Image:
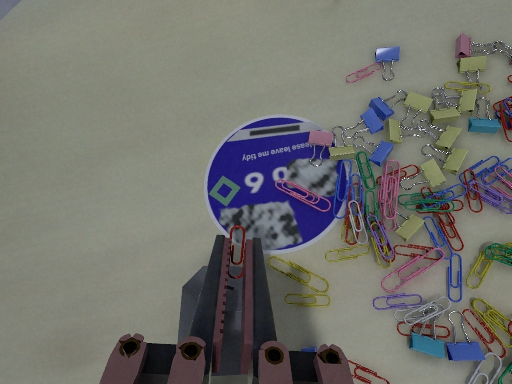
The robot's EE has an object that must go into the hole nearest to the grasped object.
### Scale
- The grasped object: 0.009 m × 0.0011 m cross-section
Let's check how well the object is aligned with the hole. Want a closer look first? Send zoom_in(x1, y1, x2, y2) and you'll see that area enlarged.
zoom_in(150, 210, 300, 360)
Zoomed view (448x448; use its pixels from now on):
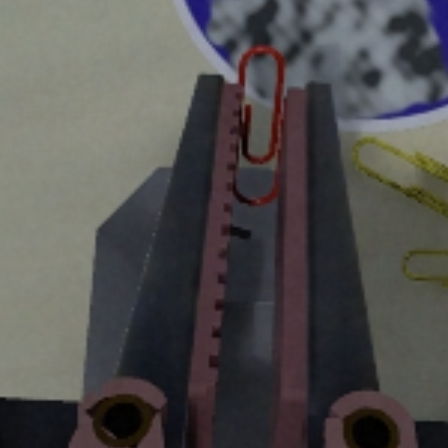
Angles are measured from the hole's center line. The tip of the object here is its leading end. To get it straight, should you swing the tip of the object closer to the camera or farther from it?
closer
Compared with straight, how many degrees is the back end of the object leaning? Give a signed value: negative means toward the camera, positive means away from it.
-8°
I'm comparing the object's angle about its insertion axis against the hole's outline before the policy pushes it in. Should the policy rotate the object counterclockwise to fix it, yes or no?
No.
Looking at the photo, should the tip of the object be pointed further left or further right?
It should be pointed further left.
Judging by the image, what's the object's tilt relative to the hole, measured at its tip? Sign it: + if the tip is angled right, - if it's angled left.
3°
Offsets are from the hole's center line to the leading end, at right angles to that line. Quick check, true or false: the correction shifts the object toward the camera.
False
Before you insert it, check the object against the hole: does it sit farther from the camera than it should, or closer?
Closer
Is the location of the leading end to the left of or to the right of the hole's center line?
Right
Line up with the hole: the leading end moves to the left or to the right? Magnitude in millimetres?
4.5 mm left
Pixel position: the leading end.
(253, 204)
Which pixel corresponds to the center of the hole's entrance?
(225, 227)
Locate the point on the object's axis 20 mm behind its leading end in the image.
(262, 114)
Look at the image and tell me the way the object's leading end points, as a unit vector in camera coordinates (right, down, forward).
[-0.10, 0.88, 0.46]
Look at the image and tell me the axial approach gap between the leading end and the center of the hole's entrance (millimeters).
14.0
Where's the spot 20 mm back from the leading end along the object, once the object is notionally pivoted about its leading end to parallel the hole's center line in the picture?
(268, 105)
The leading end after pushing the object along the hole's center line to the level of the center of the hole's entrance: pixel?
(243, 269)
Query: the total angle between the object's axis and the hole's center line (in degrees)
9
